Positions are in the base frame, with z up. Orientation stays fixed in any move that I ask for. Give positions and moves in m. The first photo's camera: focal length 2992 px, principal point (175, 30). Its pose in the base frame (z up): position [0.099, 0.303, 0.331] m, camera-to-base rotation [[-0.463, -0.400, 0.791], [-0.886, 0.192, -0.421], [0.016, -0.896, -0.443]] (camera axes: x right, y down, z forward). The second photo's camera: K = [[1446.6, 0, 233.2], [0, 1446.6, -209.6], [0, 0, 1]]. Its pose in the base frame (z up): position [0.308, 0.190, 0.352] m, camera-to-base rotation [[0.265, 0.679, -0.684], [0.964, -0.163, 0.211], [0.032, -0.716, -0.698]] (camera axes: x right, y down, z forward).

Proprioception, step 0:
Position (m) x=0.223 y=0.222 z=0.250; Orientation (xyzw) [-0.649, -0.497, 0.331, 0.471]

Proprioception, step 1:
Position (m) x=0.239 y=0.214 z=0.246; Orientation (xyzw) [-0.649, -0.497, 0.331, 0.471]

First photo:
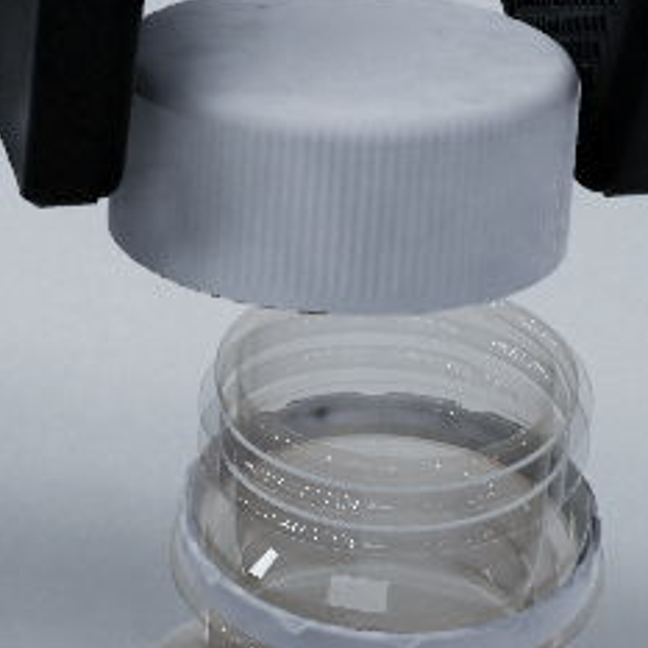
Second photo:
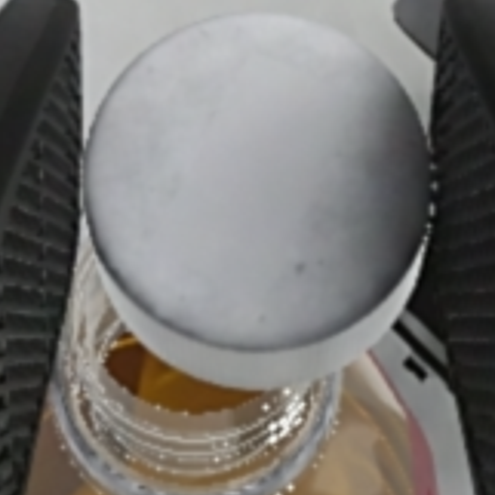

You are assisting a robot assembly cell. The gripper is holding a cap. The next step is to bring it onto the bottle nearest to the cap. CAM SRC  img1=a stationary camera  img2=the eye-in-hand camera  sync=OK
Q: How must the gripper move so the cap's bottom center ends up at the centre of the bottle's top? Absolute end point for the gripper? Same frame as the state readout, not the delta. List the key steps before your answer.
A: Now at x=0.239 y=0.214 z=0.246
Move by x=0.001 y=-0.006 z=-0.012
x: 0.239 + 0.001 = 0.240
y: 0.214 - 0.006 = 0.208
z: 0.246 - 0.012 = 0.234
Answer: x=0.240 y=0.208 z=0.234
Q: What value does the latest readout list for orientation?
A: [-0.649, -0.497, 0.331, 0.471]
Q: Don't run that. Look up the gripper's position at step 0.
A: x=0.223 y=0.222 z=0.250
